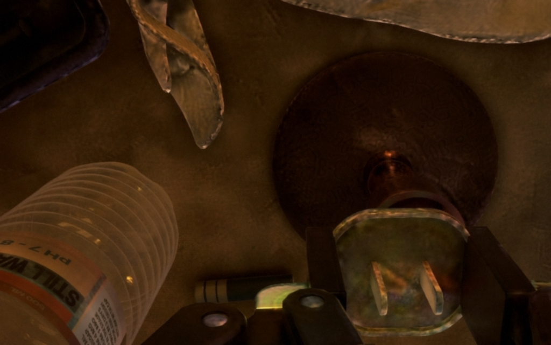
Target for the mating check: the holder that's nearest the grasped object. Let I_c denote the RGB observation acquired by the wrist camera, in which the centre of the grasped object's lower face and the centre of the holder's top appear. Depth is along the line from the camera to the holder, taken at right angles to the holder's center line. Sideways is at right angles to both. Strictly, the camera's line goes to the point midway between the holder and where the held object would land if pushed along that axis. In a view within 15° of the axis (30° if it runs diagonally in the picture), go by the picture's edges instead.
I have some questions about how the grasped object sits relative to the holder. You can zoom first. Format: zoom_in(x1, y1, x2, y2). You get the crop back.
zoom_in(240, 95, 490, 345)
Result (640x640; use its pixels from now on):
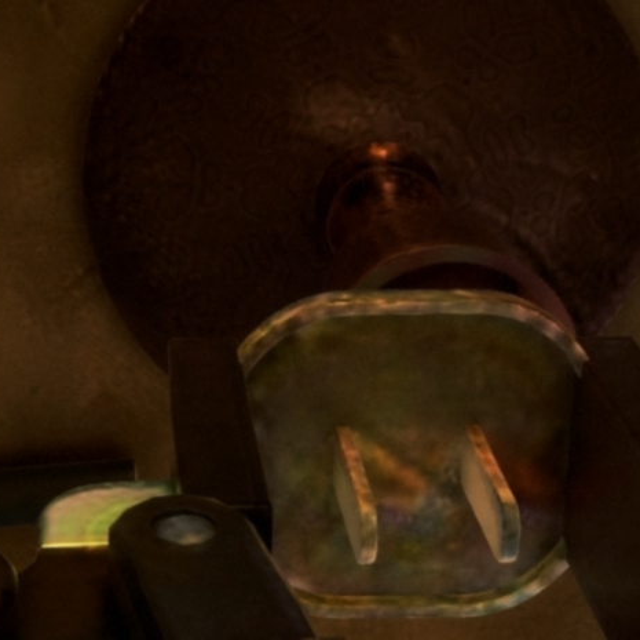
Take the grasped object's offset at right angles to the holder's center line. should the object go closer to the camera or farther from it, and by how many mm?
farther from the camera, 5 mm
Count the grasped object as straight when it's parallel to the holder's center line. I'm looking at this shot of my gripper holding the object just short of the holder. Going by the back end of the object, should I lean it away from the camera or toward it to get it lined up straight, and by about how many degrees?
Toward the camera, 3°
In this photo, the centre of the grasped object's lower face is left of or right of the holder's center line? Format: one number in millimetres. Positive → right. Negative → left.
-8
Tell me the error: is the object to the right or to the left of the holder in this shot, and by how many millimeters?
To the left, 8 millimeters
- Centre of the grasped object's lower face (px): [402, 449]
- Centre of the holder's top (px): [450, 369]
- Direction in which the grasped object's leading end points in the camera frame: [0.00, -0.30, 0.96]
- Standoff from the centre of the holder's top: 28 mm
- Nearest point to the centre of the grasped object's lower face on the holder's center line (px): [494, 468]
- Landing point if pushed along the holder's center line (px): [370, 352]
